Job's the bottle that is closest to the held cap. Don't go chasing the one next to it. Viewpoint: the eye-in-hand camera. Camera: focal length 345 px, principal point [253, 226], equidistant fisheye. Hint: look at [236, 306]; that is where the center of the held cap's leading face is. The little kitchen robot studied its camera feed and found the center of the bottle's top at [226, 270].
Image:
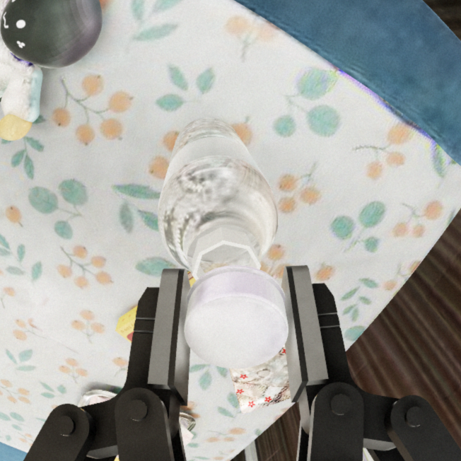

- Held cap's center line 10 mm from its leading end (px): [236, 328]
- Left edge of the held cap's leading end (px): [187, 311]
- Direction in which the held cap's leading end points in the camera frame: [-0.05, -0.44, 0.90]
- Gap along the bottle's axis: 23 mm
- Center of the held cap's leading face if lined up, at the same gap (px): [233, 310]
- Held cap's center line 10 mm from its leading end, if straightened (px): [240, 327]

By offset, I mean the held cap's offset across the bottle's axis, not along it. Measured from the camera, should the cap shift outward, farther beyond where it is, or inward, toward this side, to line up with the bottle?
Outward

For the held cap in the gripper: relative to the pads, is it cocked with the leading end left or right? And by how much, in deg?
0.1 degrees right

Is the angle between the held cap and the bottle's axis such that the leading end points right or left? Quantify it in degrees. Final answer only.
6.2 degrees right

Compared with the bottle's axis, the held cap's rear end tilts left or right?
Left
